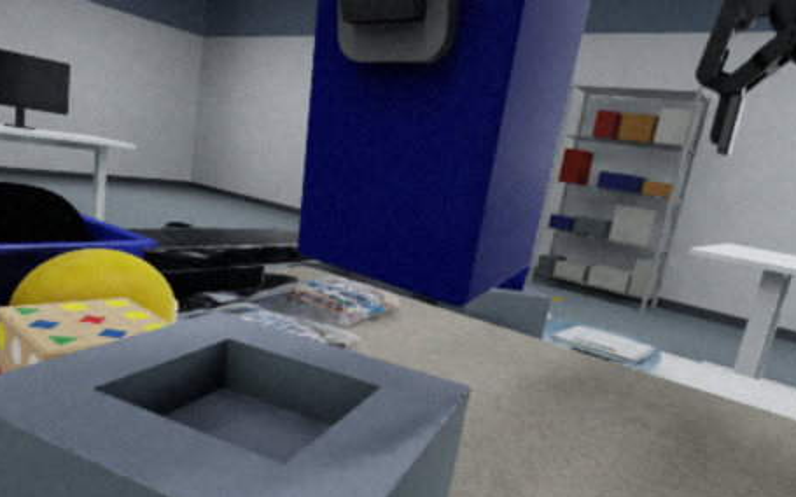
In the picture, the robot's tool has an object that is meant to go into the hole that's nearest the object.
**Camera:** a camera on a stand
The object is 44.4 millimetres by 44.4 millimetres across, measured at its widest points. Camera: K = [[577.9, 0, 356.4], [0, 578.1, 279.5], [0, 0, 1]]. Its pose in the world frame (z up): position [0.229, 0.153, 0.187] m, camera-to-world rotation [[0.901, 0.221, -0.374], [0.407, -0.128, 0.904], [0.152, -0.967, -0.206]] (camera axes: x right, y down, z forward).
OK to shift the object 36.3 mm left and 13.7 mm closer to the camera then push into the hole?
Not yet. Swing the object's back end 2 degrees right and 8 degrees farther from the camera, pivoting on its lower end. Turn it 9 degrees counterclockwise, as seen from its back end. Then make that move, and push it straight in.

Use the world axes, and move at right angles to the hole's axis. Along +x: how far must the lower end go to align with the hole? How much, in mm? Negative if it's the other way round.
-27.6

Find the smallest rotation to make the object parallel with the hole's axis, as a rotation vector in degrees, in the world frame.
[-8, -1, 0]

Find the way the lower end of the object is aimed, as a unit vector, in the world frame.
[-0.02, 0.14, -0.99]

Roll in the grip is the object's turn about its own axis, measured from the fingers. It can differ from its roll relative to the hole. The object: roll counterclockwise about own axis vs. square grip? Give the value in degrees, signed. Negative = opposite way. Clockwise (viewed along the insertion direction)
-6
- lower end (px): (418, 260)
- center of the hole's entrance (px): (250, 387)
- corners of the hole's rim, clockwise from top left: (90, 388), (228, 338), (382, 387), (284, 466)
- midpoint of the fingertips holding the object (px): (444, 44)
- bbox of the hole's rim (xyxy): [90, 338, 382, 466]
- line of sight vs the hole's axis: 66 degrees
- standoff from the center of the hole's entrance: 34.7 mm
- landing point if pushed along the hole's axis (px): (395, 387)
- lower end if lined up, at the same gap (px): (267, 246)
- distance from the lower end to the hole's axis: 38.8 mm
